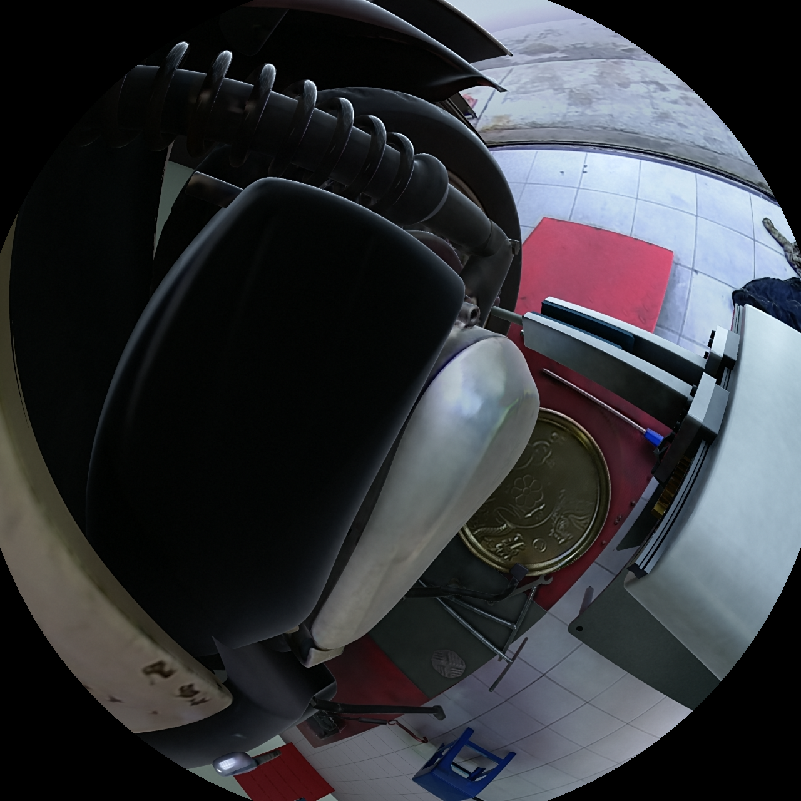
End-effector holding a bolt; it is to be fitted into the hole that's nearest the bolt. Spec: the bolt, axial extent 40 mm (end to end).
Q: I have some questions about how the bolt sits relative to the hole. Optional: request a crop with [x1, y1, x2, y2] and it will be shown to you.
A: [460, 260, 560, 360]
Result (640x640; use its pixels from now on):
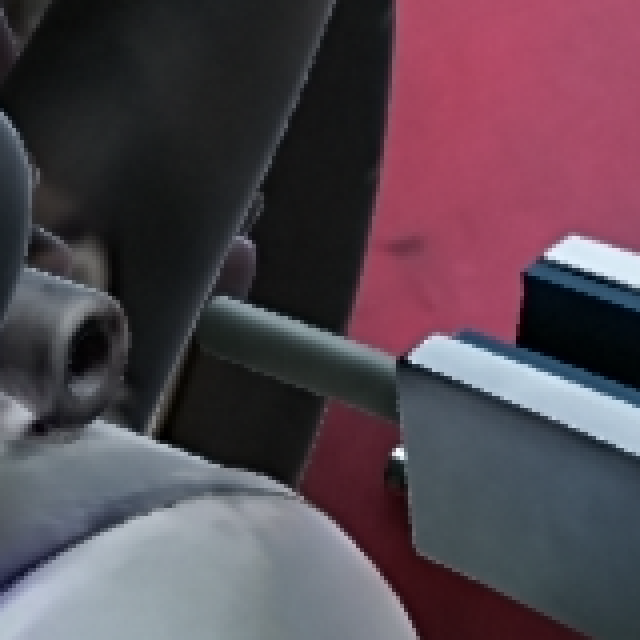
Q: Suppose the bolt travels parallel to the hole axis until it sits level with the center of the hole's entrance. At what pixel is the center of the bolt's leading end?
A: (126, 294)
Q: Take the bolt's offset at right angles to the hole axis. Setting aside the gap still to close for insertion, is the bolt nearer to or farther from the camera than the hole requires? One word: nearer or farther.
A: farther
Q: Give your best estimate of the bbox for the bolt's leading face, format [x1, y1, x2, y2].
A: [192, 295, 233, 352]
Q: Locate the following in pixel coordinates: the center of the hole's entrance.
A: (89, 364)
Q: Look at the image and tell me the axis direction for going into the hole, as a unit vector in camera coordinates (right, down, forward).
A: [-0.64, -0.45, 0.62]
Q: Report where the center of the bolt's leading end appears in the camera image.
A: (213, 324)
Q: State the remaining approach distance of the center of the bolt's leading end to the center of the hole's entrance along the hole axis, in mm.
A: 11 mm
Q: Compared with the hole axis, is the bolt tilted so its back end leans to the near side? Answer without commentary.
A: yes
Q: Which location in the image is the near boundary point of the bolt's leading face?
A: (194, 316)
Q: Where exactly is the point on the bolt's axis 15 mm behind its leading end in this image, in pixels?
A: (325, 364)
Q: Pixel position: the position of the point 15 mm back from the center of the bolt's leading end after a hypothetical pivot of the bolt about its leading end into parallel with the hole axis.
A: (340, 370)
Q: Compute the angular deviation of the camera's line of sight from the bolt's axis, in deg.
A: 49°
